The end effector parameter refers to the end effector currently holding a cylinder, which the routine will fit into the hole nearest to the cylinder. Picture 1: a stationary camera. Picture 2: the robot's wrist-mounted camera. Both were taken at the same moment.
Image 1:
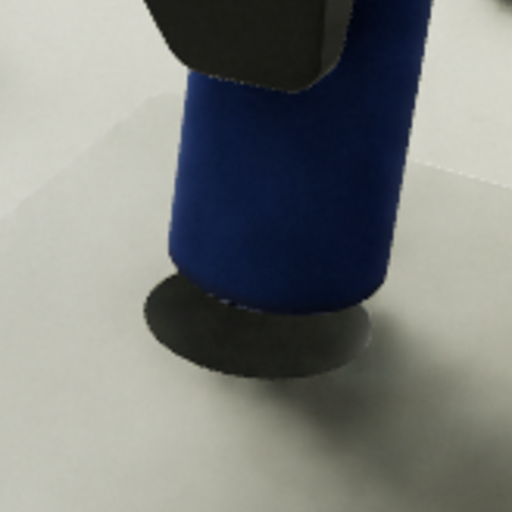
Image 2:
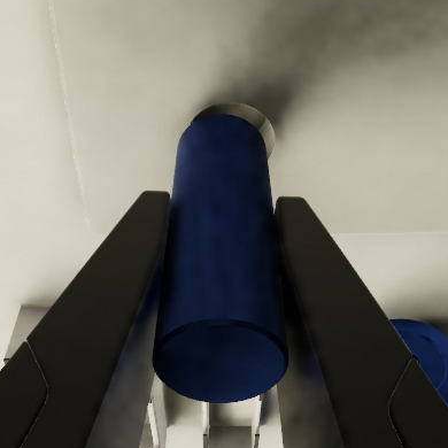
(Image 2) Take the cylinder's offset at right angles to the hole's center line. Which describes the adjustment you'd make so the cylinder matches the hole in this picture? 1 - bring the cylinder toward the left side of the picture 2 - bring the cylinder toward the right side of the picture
2

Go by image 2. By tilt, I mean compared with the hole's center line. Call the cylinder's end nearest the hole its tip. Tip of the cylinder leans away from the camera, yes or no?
Yes

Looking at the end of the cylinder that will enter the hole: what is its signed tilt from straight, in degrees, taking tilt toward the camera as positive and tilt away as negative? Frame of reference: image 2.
-2°
